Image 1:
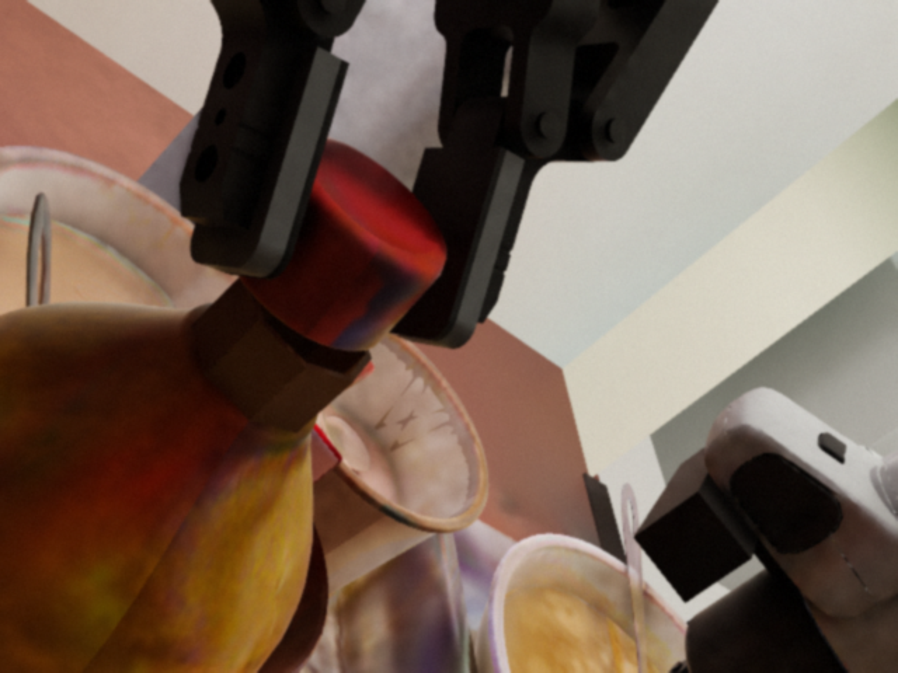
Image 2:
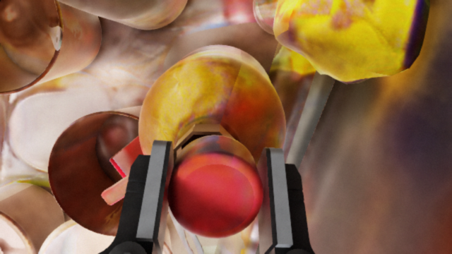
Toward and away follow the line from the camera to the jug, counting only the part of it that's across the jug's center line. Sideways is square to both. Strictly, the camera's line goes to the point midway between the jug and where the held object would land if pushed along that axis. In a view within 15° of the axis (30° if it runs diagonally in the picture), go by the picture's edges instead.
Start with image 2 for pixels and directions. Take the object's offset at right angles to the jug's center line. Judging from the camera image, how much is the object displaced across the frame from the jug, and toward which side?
4 mm toward the right

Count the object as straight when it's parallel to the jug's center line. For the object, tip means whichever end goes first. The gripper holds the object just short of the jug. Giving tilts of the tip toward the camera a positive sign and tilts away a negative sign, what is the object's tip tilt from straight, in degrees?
+4.0°

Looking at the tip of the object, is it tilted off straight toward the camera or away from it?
Toward

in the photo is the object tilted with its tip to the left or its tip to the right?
left

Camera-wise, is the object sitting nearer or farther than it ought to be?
farther
